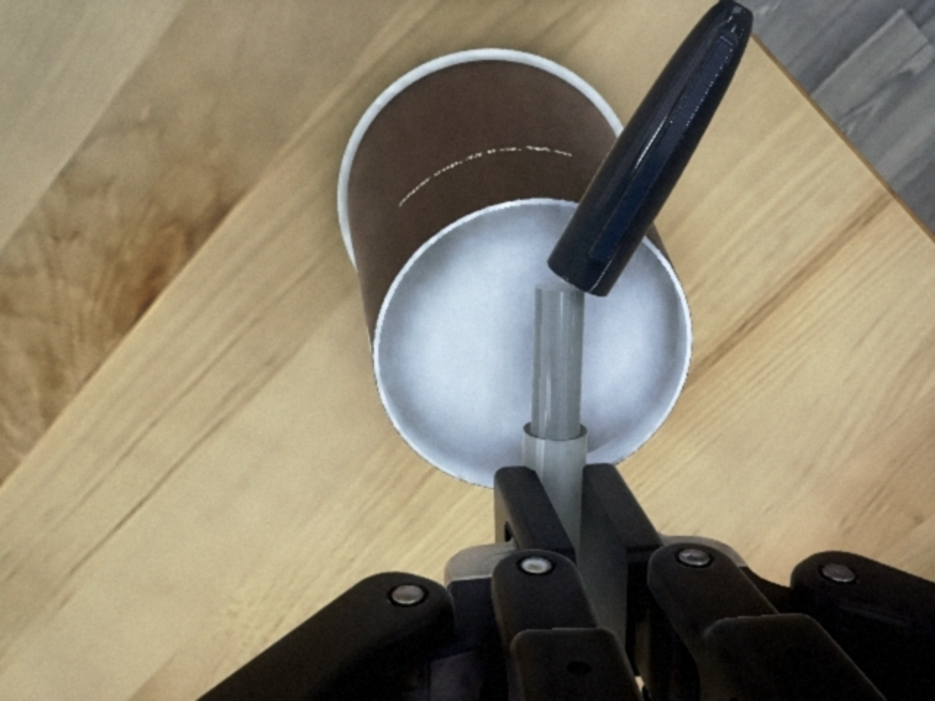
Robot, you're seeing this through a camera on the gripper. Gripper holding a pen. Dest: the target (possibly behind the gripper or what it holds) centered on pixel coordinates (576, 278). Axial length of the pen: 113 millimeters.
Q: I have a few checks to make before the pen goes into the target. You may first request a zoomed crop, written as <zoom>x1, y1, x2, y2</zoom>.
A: <zoom>370, 250, 630, 510</zoom>
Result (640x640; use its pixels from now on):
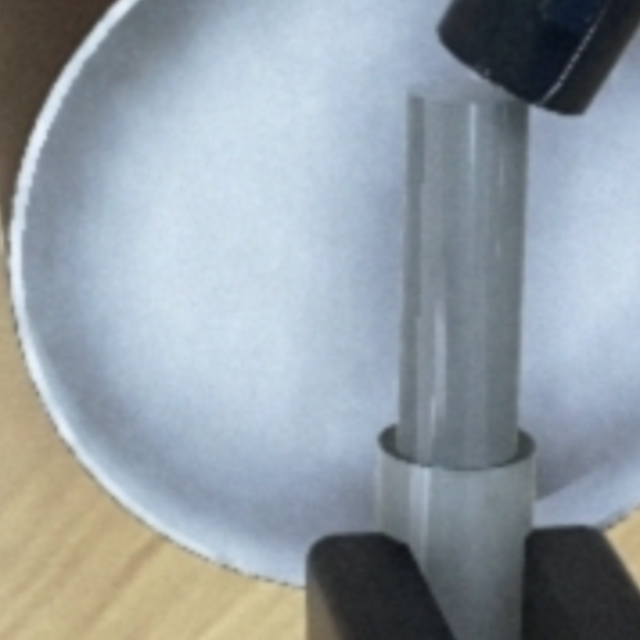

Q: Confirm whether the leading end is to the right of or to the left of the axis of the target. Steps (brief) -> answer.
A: Leading end at (468, 91), target at (508, 71)
Gap along the axis ≈ 2.6 mm
Pushed straight in, it lands at (486, 59)
Its miss has a component of 25.4 px to the left
Scale that way ≈ 14.03 px/mm
Offset = 25.4 / 14.03 = 1.8 mm
Final answer: left

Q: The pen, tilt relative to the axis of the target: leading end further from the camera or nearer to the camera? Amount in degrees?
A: 1° further

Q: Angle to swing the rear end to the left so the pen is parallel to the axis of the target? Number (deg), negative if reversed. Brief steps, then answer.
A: Leading end at (468, 91)
30 mm back along its center line: (455, 484)
If it were straight, that would be at (272, 422)
The difference has a component of 188.3 px to the right
At about 13.26 px/mm, that's 188.3 / 13.26 = 14.2 mm
Its rear end leans asin(14.2 / 30) = 28° that way, so its leading end points to the left
Final answer: 28
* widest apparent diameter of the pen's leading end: 125 px
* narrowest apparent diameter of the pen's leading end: 23 px
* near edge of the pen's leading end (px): (460, 102)
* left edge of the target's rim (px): (446, 34)
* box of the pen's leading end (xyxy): [405, 79, 530, 103]
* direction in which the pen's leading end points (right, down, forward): [0.01, -0.97, -0.25]
